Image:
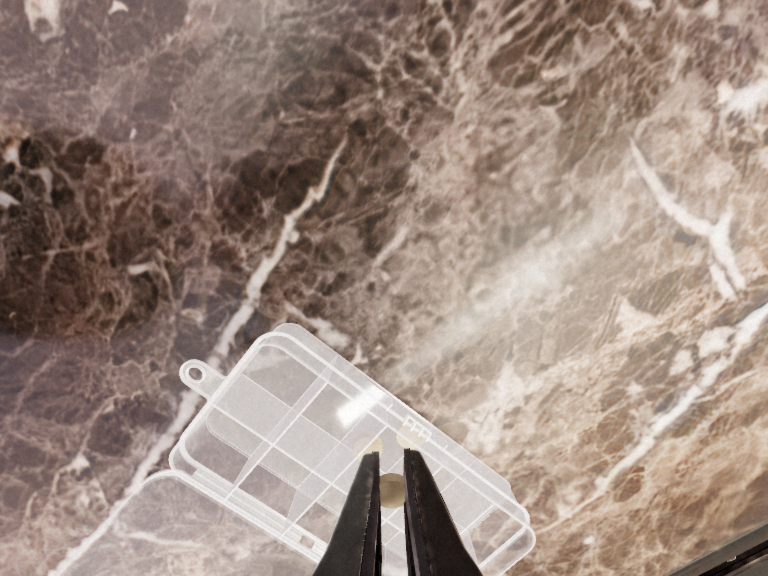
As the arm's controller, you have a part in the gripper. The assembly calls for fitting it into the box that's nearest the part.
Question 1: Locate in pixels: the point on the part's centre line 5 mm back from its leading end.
[391, 497]
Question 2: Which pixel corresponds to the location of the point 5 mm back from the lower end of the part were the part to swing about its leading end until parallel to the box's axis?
[391, 496]
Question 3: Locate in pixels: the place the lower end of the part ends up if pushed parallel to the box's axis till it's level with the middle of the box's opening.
[391, 474]
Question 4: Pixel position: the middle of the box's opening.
[386, 474]
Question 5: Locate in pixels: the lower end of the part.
[391, 482]
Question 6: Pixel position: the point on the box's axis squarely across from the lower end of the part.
[386, 482]
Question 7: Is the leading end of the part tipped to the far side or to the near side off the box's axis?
Near side
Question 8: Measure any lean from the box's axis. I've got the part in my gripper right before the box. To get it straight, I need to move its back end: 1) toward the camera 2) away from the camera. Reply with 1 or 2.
1
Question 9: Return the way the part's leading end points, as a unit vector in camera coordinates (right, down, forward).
[0.00, -0.29, 0.96]
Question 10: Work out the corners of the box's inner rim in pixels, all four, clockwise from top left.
[387, 426], [441, 465], [385, 519], [332, 484]
